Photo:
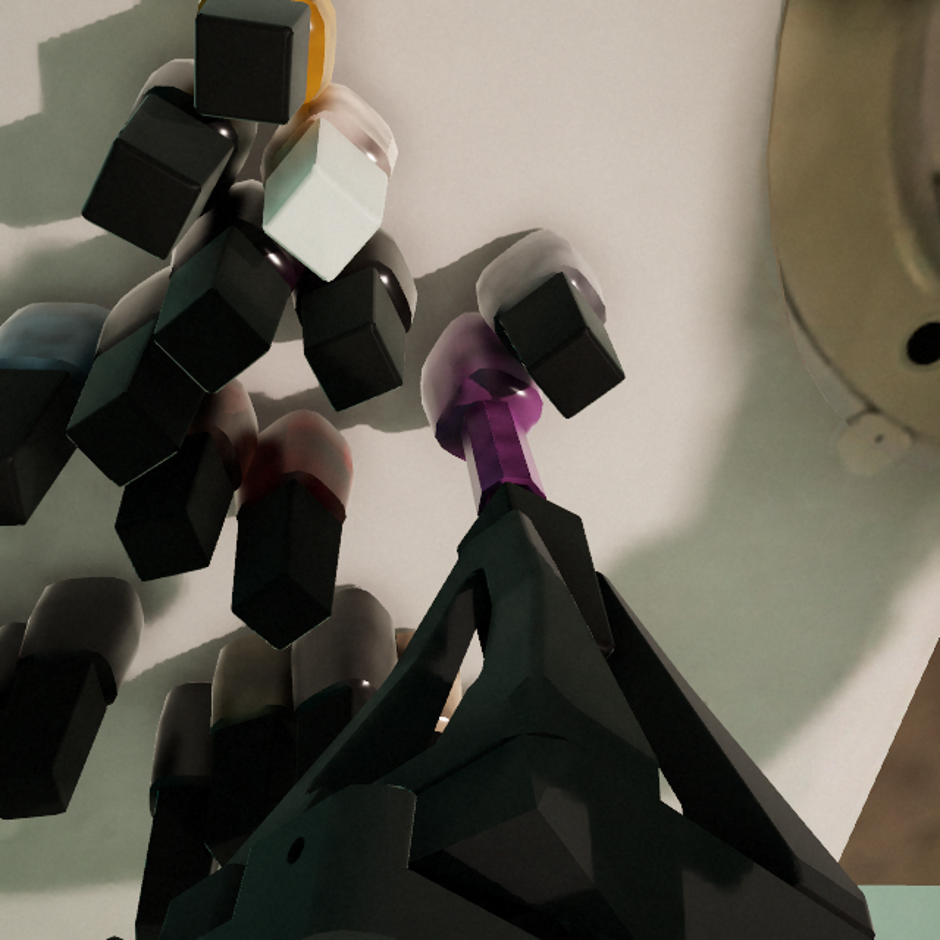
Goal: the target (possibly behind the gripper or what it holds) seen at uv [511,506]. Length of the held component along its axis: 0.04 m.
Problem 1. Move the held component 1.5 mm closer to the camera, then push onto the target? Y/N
Yes. It's already straight, so go ahead.
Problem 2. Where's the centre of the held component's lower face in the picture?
[519, 534]
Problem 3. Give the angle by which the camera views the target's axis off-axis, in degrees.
33 degrees
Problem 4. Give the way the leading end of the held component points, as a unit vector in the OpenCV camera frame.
[-0.10, -0.50, 0.86]
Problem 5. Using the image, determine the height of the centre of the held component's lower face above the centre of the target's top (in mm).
8.7 mm
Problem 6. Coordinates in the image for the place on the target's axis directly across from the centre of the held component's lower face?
[517, 528]
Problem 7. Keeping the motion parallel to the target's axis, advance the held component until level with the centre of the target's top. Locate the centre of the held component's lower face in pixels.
[513, 511]
